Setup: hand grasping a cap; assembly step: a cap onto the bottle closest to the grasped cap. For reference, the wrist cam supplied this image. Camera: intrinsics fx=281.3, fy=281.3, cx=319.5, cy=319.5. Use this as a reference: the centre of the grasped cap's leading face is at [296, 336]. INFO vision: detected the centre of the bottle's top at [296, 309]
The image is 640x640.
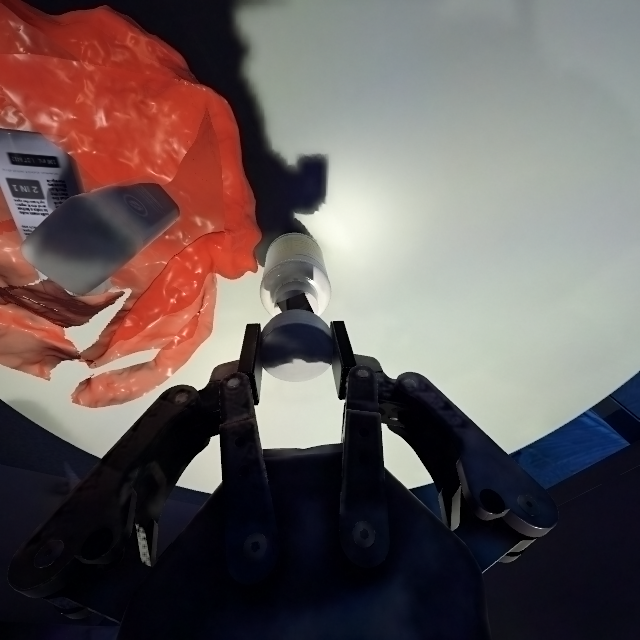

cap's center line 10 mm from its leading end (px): [296, 348]
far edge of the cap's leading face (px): [297, 361]
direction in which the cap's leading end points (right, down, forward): [-0.09, -0.55, 0.83]
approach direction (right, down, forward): [-0.08, -0.56, 0.82]
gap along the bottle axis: 45.0 mm
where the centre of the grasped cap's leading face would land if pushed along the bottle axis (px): [295, 297]
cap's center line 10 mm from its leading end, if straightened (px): [296, 348]
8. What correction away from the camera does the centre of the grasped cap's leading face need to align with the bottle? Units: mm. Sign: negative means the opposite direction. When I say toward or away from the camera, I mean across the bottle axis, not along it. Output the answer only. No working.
+9.9
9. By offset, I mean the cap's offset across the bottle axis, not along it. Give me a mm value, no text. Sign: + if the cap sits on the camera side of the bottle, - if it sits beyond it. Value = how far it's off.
9.9
